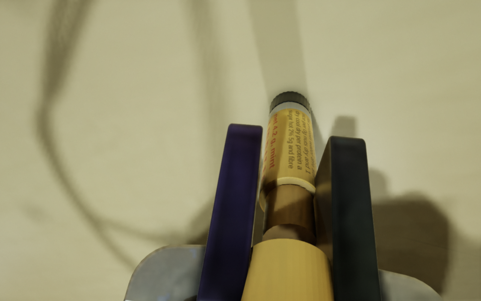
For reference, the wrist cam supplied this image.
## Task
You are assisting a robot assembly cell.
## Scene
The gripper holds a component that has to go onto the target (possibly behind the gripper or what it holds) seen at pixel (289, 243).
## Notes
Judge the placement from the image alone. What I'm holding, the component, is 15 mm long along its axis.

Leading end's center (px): (286, 266)
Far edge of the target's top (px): (289, 262)
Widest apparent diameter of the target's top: 55 px
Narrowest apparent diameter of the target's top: 38 px
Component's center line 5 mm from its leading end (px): (285, 292)
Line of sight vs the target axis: 47.7°
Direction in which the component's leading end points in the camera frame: [0.13, -0.58, 0.80]

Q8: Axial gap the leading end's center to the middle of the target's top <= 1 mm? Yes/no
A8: No
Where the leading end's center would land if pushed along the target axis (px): (286, 221)

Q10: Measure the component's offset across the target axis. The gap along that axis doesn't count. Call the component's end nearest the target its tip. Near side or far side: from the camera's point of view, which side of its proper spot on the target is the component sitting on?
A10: Near side

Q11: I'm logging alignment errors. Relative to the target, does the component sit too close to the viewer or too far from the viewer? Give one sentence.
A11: It sits too close to the viewer.

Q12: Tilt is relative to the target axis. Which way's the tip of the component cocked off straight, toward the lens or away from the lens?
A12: Toward

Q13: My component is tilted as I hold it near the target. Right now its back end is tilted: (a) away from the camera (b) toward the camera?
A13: a
